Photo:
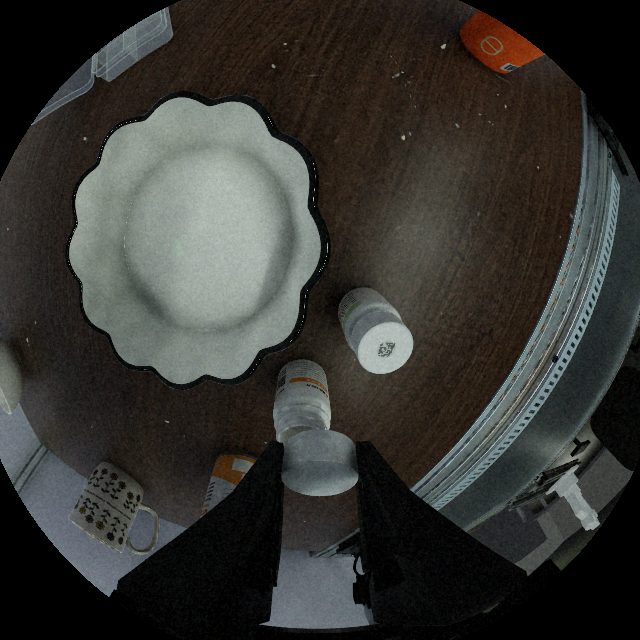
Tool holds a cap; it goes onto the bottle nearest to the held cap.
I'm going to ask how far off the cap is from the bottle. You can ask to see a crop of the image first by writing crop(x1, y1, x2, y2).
crop(230, 380, 380, 530)
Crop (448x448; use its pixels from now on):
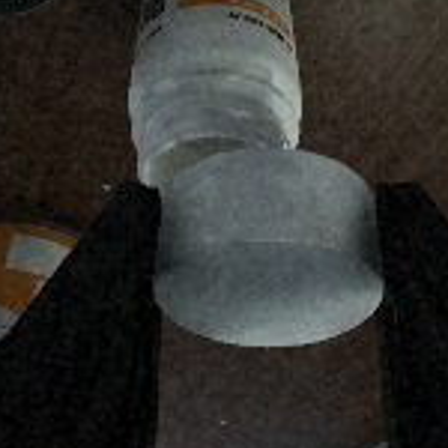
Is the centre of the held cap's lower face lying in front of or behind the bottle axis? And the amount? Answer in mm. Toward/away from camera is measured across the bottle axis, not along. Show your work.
Leading end at [268, 213], bottle at [215, 181]
Gap along the axis ≈ 16.8 mm
Pushed straight on, it lands at [262, 129]
Its miss has a component of 50.6 px toward the viewer
Scale that way ≈ 3.94 px/mm
Offset = 50.6 / 3.94 = 12.8 mm
Answer: In front, 12.8 mm
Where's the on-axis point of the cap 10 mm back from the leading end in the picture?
[268, 271]
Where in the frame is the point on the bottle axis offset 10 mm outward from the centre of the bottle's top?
[215, 227]
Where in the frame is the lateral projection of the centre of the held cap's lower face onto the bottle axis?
[215, 262]
